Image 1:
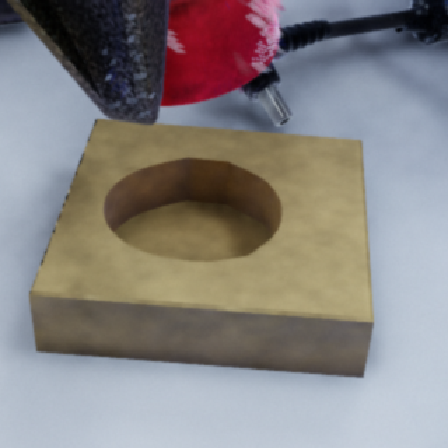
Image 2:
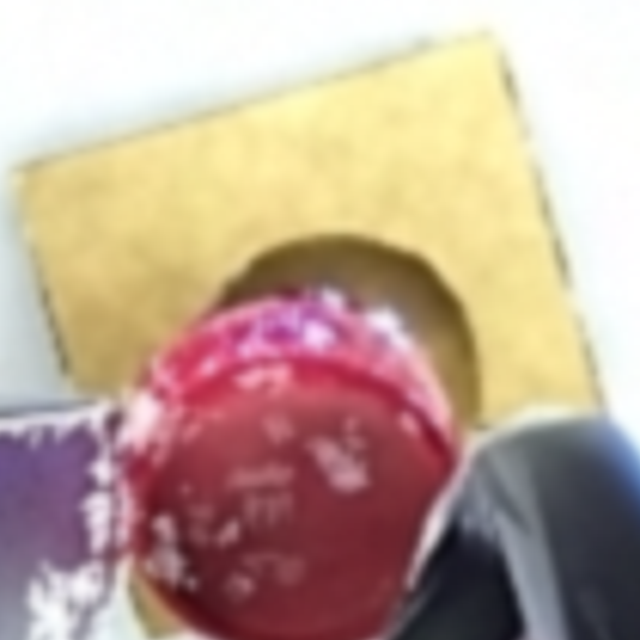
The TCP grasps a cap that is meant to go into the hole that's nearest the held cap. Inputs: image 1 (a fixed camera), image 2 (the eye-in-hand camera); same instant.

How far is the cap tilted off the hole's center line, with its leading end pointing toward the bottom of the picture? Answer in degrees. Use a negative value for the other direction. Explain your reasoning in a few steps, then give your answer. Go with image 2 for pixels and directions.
Leading end at (288, 435)
10 mm back along its center line: (287, 475)
If it were straight, that would be at (272, 456)
The difference has a component of 19.4 px toward the bottom of the picture
At about 10.29 px/mm, that's 19.4 / 10.29 = 1.9 mm
Its tail end leans asin(1.9 / 10) = 11° that way, so its leading end points toward the top of the picture
So: -11
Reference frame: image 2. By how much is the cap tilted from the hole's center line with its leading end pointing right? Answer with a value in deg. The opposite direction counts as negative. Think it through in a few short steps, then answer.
Leading end at (288, 435)
10 mm back along its center line: (287, 475)
If it were straight, that would be at (272, 456)
The difference has a component of 15.0 px right
At about 10.55 px/mm, that's 15.0 / 10.55 = 1.4 mm
Its tail end leans asin(1.4 / 10) = 8° that way, so its leading end points left
So: -8
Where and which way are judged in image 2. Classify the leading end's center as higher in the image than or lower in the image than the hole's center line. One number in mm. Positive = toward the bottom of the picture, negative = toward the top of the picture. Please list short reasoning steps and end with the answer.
Leading end at (288, 435), hole at (333, 381)
Gap along the axis ≈ 31.6 mm
Pushed straight in, it lands at (329, 383)
Its miss has a component of 2.1 px toward the bottom of the picture
Scale that way ≈ 8.36 px/mm
Offset = 2.1 / 8.36 = 0.3 mm
So: 0.3
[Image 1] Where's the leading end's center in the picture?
(198, 59)
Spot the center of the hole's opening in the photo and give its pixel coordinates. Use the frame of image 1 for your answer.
(195, 206)
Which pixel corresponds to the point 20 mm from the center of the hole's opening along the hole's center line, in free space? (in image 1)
(197, 118)
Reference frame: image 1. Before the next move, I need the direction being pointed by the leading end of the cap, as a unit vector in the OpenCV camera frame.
[0.16, 0.71, 0.69]
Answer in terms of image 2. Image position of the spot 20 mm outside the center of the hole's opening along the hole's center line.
(309, 412)
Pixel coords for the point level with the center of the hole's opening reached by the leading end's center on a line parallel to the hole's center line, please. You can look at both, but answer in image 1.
(195, 205)
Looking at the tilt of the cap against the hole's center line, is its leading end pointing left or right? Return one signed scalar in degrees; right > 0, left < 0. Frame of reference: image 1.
13
